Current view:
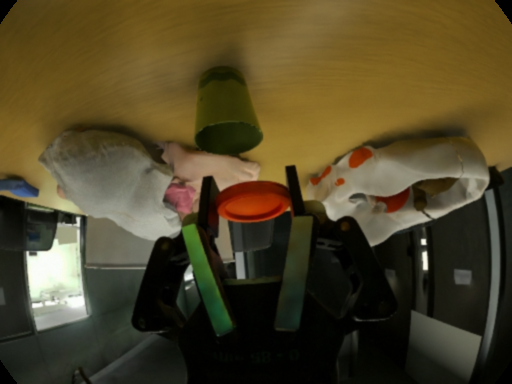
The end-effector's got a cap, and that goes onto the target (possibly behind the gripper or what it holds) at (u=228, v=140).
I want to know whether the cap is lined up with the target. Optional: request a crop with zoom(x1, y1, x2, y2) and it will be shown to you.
zoom(180, 70, 340, 230)
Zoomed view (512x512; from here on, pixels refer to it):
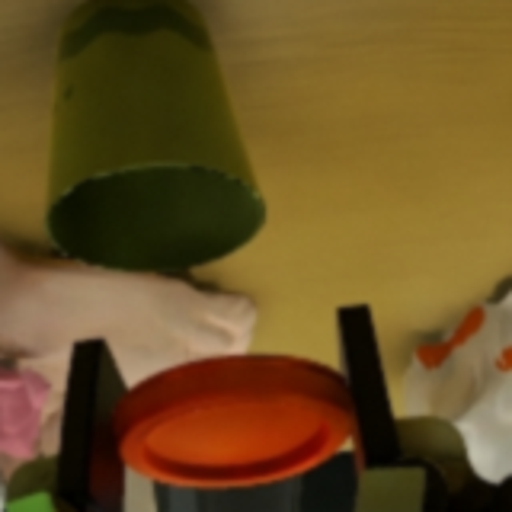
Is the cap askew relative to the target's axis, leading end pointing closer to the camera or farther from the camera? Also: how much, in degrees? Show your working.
If it were straight, the cap would be seen about 79° from end-on
It's seen about 65° from end-on
Its rear end leans 79 - 65 = 14° closer to the camera, so its leading end points farther from the camera
So: 14° farther
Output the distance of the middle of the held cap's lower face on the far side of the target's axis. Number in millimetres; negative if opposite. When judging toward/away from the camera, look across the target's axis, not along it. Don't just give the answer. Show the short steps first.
Leading end at (234, 415), target at (155, 226)
Gap along the axis ≈ 35.4 mm
Pushed straight on, it lands at (222, 263)
Its miss has a component of 40.8 px farther from the camera
Scale that way ≈ 2.04 px/mm
Offset = 40.8 / 2.04 = 20.0 mm
So: +20.0
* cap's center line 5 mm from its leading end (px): (236, 437)
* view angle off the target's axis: 62°
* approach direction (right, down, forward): [-0.08, -0.97, 0.23]
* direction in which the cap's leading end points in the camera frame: [-0.10, -0.88, 0.46]
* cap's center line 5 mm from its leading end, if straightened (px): (236, 438)
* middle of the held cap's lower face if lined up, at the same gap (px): (162, 398)
